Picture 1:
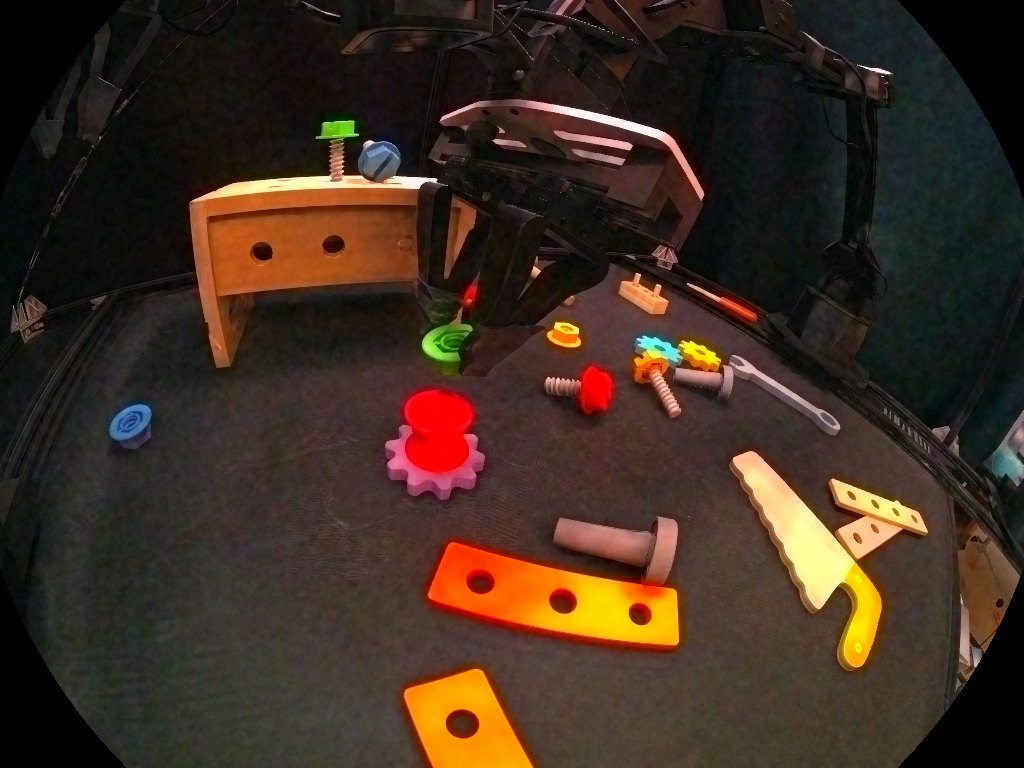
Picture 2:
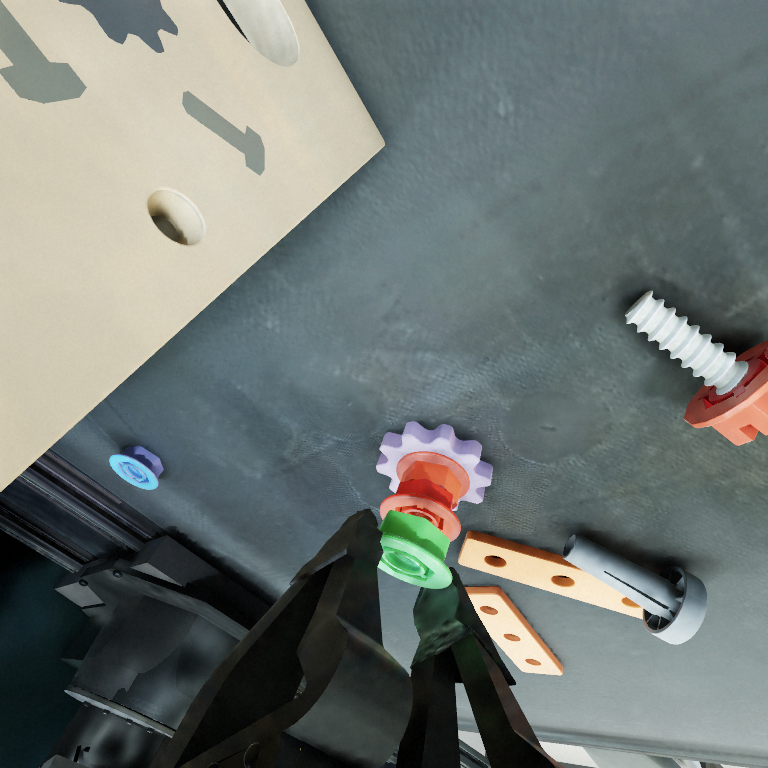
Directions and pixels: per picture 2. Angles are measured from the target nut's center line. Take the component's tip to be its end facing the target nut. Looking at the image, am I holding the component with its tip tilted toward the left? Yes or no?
No

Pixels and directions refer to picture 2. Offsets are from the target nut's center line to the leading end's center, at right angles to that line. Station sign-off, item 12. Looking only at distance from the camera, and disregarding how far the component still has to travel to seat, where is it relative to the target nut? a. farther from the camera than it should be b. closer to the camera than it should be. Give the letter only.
b

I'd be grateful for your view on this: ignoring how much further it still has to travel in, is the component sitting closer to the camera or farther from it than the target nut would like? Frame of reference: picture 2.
closer

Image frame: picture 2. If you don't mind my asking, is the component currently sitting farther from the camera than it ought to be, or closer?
closer

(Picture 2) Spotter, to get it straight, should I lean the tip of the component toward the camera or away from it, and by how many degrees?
Away from the camera, 7°

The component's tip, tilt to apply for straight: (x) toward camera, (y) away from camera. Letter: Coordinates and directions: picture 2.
y
